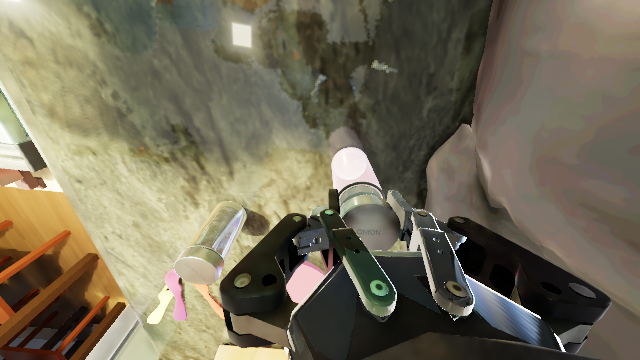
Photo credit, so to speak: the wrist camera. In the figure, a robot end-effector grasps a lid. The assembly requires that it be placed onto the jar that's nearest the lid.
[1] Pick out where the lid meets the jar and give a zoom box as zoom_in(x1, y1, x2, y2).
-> zoom_in(310, 170, 420, 280)
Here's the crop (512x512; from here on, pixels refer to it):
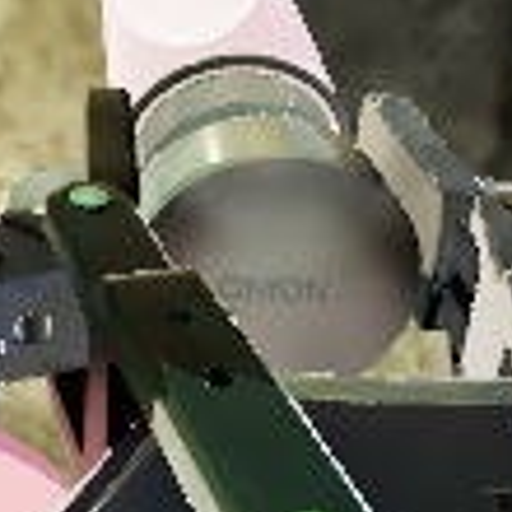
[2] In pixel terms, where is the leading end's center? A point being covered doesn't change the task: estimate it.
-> (255, 240)
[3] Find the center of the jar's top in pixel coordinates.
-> (242, 189)
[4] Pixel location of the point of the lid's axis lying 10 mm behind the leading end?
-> (268, 276)
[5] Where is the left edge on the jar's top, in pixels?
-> (138, 214)
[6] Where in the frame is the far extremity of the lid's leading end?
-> (286, 349)
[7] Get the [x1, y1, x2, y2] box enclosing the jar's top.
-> [135, 101, 347, 268]
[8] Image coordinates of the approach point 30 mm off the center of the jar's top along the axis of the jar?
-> (275, 316)
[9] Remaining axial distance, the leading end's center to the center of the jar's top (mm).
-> 18.6 mm
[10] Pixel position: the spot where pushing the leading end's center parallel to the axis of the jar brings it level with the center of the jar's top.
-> (236, 167)
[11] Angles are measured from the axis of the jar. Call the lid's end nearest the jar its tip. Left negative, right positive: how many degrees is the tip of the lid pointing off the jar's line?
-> -3°
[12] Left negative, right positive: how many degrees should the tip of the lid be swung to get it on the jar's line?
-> 3°
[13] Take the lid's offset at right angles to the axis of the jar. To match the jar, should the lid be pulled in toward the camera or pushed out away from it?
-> Pushed out
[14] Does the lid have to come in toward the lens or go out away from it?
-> out
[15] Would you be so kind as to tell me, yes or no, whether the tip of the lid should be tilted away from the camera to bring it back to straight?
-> No
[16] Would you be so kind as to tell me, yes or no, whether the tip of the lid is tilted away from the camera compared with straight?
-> Yes
